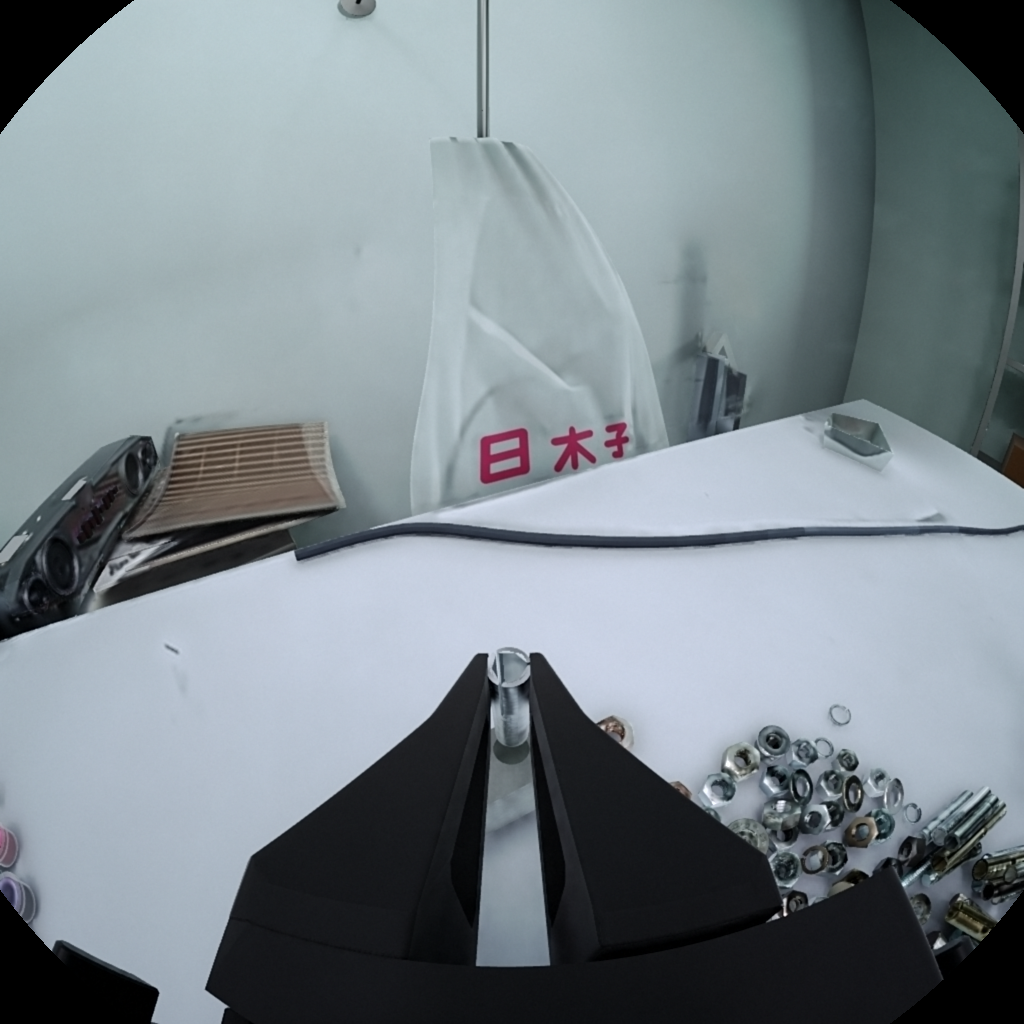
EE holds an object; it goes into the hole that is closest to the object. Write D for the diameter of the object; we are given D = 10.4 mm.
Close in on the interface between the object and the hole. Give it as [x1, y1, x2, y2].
[450, 640, 590, 780]
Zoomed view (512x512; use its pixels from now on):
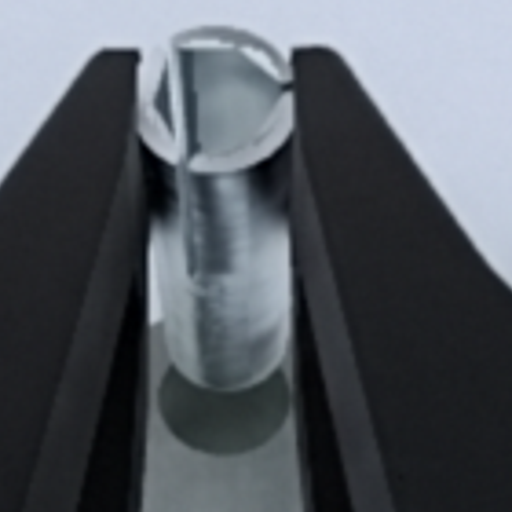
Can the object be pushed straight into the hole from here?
No. Swing the object's tail end 9° to the far side, pivoting on its lower end. Move the object 2.6 mm to the near side. Then push it straight in.
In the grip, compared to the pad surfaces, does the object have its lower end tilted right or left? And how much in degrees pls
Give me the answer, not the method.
0°
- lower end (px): (226,335)
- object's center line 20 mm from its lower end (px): (222,253)
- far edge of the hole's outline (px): (223,341)
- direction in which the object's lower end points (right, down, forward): [0.02, 0.74, 0.68]
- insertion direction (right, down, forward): [0.00, 0.83, 0.55]
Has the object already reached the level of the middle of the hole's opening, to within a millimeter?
no
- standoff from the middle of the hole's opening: 7.5 mm
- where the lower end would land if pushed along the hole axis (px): (226,372)
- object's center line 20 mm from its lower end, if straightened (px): (225,218)
